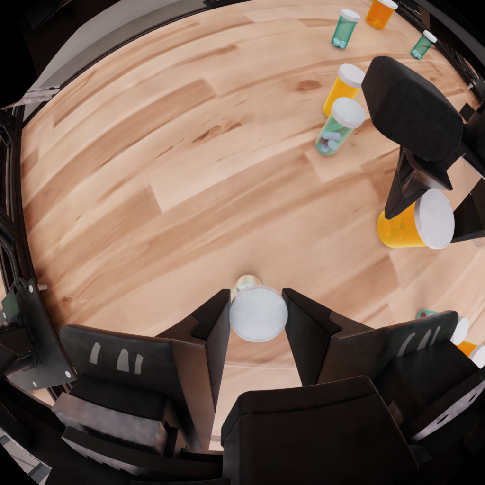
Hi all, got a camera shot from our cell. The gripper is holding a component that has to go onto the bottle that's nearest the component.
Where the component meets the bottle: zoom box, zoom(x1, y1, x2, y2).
zoom(220, 250, 320, 350)
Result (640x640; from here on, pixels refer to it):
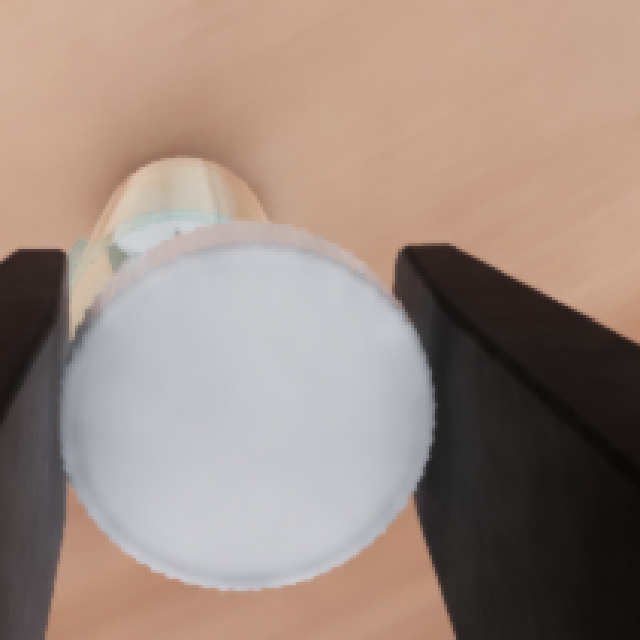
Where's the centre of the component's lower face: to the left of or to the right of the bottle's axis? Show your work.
Leading end at [243, 394], bottle at [182, 335]
Gap along the axis ≈ 24.0 mm
Pushed straight on, it lands at [232, 327]
Its miss has a component of 49.9 px to the right
Scale that way ≈ 11.16 px/mm
Offset = 49.9 / 11.16 = 4.5 mm
=> Right
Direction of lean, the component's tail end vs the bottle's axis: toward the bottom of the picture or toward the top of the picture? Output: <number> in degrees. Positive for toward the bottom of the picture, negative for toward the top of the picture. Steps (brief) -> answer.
Leading end at [243, 394]
10 mm back along its center line: [251, 444]
If it were straight, that would be at [249, 432]
The difference has a component of 11.9 px toward the bottom of the picture
At about 14.38 px/mm, that's 11.9 / 14.38 = 0.8 mm
Its tail end leans asin(0.8 / 10) = 5° that way, so its leading end points toward the top of the picture
=> 5
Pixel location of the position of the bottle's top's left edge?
[54, 334]
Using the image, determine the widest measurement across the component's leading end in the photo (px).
360
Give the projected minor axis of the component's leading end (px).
333
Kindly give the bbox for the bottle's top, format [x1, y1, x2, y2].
[56, 210, 308, 455]
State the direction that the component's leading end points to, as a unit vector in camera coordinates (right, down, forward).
[0.01, -0.02, 1.00]
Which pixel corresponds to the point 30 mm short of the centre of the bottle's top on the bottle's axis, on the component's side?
[181, 426]
